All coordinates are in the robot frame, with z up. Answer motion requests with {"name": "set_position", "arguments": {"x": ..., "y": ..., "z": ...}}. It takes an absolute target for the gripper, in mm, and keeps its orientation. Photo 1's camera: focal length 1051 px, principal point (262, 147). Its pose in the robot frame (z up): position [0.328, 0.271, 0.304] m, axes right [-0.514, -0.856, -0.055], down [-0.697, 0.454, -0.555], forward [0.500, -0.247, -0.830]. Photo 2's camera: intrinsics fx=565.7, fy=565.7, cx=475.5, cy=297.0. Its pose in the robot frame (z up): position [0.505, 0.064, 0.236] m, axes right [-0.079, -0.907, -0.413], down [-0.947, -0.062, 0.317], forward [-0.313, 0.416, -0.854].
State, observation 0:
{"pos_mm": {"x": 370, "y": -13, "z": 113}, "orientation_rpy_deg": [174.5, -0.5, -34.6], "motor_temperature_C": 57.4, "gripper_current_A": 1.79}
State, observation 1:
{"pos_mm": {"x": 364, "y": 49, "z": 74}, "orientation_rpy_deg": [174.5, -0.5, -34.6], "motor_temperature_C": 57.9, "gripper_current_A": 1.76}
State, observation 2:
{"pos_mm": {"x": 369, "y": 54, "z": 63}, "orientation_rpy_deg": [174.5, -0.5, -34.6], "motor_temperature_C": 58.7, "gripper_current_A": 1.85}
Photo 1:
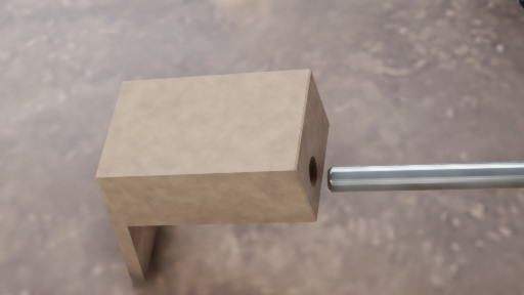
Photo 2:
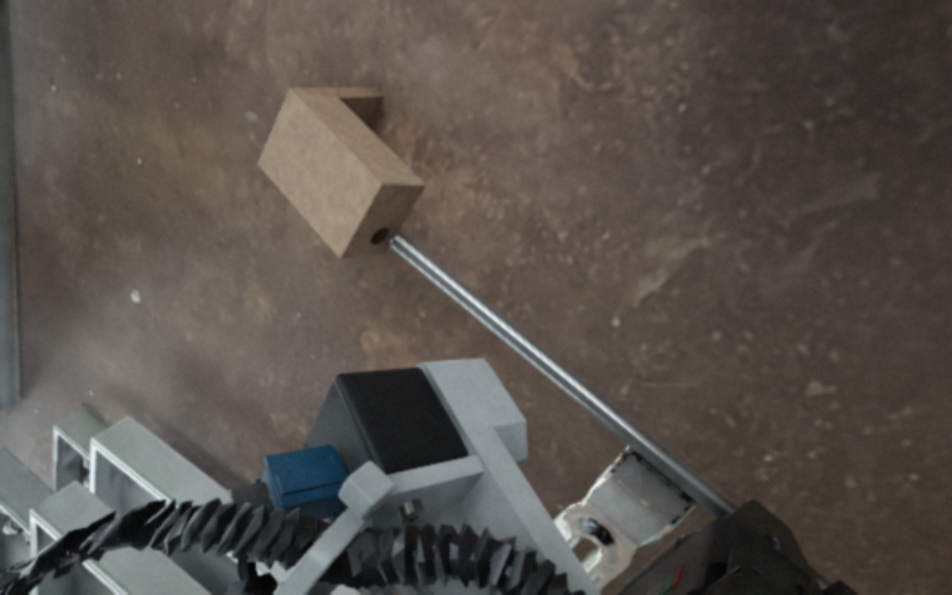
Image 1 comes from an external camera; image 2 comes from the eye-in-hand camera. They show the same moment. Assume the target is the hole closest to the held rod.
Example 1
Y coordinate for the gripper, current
54
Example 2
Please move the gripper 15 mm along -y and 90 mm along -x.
{"name": "set_position", "arguments": {"x": 279, "y": 39, "z": 63}}
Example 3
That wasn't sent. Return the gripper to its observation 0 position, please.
{"name": "set_position", "arguments": {"x": 370, "y": -13, "z": 113}}
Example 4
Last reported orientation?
[174.5, -0.5, -34.6]
